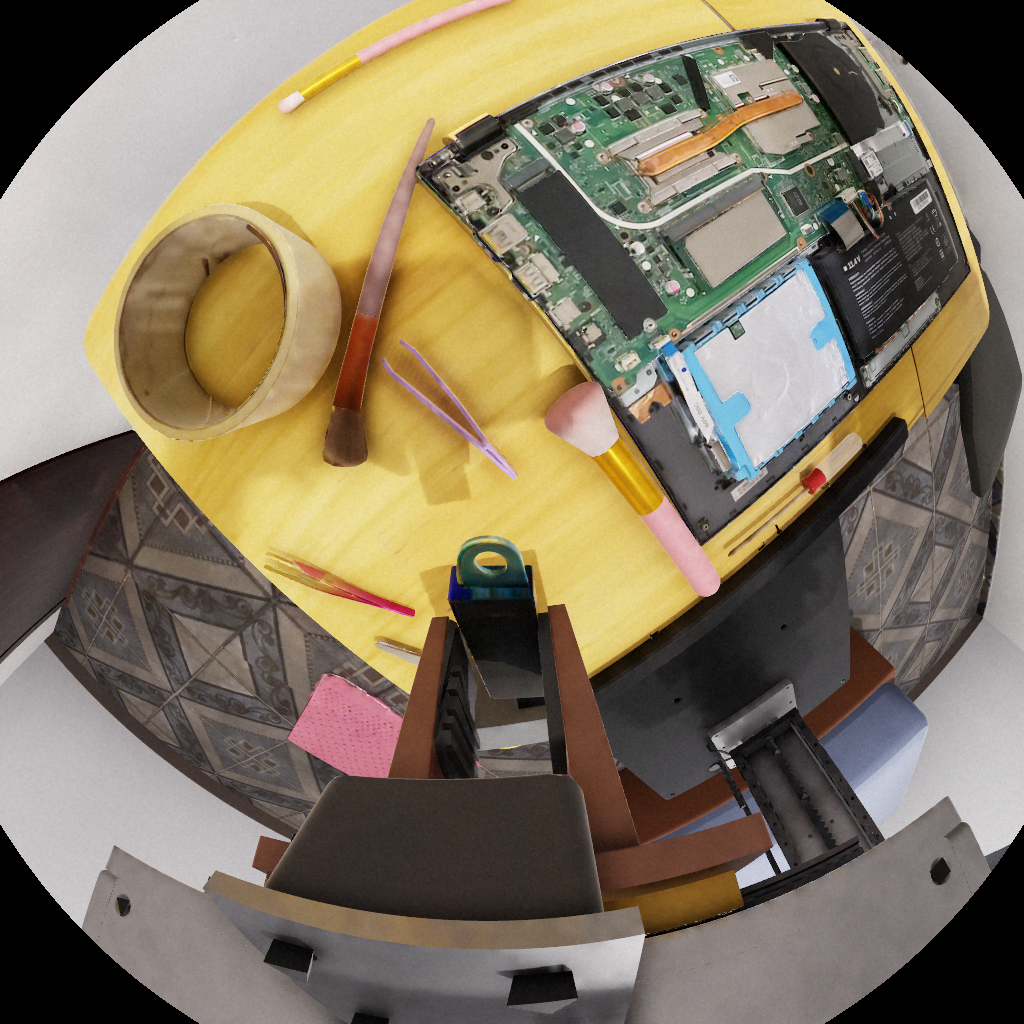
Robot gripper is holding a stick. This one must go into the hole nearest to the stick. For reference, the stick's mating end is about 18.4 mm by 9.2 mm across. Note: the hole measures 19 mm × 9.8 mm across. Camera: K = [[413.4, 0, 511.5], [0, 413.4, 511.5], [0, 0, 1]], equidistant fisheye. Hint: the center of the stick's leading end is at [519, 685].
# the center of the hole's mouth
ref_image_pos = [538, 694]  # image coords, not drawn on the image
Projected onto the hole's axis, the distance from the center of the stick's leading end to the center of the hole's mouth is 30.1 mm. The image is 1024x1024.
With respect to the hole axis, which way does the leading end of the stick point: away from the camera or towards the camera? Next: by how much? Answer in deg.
towards, 3°

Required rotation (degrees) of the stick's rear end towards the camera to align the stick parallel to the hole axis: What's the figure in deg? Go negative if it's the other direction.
3
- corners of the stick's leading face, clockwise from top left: [491, 674], [546, 671], [548, 697], [490, 700]
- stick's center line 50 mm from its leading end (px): [496, 591]

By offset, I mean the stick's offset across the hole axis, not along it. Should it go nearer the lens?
No

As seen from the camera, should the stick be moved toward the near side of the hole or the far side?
far
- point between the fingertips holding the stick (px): [504, 650]

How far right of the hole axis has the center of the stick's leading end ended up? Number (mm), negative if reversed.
-5.9

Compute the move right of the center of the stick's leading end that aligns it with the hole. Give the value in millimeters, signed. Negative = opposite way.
5.9
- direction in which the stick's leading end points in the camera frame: [0.11, 0.75, 0.65]

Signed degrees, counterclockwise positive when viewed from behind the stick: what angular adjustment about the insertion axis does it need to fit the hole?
+7

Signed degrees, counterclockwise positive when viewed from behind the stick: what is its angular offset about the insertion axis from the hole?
-7
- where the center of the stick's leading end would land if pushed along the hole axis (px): [526, 713]
